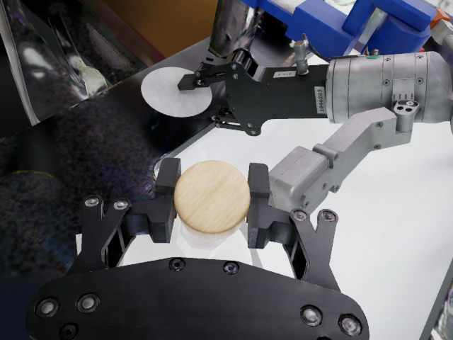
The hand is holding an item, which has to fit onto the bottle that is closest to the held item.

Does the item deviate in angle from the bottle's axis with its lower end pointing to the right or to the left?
Right

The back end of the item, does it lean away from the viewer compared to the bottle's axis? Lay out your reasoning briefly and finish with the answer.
Lower end at (212, 205)
10 mm back along its center line: (212, 199)
If it were straight, that would be at (217, 194)
The difference has a component of 6.0 px toward the viewer
At about 2.1 px/mm, that's 6.0 / 2.1 = 2.9 mm
Its back end leans asin(2.9 / 10) = 17° that way, so its lower end points away from the viewer
Answer: No

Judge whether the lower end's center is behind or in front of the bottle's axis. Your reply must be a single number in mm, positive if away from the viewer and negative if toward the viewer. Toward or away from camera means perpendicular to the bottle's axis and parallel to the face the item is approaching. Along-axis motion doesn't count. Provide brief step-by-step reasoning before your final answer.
Lower end at (212, 205), bottle at (204, 226)
Gap along the axis ≈ 21.2 mm
Pushed straight on, it lands at (204, 227)
Its miss has a component of 0.4 px toward the viewer
Scale that way ≈ 1.89 px/mm
Offset = 0.4 / 1.89 = 0.2 mm
Answer: -0.2

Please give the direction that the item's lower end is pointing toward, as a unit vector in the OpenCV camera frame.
[-0.03, 0.36, 0.93]
